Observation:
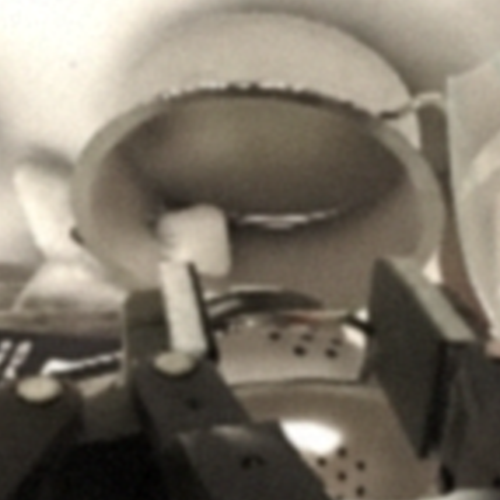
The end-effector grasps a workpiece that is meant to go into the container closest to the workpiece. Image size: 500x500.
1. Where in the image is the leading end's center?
(237, 355)

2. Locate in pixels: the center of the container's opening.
(254, 224)

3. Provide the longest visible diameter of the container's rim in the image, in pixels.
338 px

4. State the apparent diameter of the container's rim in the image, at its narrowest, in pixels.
218 px

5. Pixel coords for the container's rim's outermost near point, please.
(265, 99)

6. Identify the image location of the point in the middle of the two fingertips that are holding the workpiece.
(279, 307)

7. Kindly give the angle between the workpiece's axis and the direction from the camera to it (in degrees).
56 degrees

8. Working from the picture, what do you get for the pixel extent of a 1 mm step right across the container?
3.8

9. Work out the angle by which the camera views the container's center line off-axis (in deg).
51 degrees

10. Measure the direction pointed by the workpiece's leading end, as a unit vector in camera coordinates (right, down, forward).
[0.00, -0.74, 0.67]

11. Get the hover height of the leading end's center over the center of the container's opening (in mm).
32.8 mm

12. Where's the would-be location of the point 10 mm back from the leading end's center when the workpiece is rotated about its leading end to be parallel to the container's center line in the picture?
(234, 389)

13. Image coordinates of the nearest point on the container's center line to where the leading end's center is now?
(244, 328)

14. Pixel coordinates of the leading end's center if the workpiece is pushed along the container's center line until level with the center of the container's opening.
(248, 253)

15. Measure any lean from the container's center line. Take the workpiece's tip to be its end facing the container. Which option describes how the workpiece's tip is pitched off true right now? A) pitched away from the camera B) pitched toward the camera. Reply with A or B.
A

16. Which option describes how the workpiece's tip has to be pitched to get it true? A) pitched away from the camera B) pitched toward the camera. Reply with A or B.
B

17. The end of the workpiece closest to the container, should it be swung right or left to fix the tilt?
It should be swung right.

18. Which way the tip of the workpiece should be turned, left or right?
It should be turned to the right.

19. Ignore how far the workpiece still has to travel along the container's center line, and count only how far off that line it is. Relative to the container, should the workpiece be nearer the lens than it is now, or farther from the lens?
Nearer

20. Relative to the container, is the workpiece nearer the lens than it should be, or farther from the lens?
Farther

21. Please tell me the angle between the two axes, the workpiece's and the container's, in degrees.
11 degrees
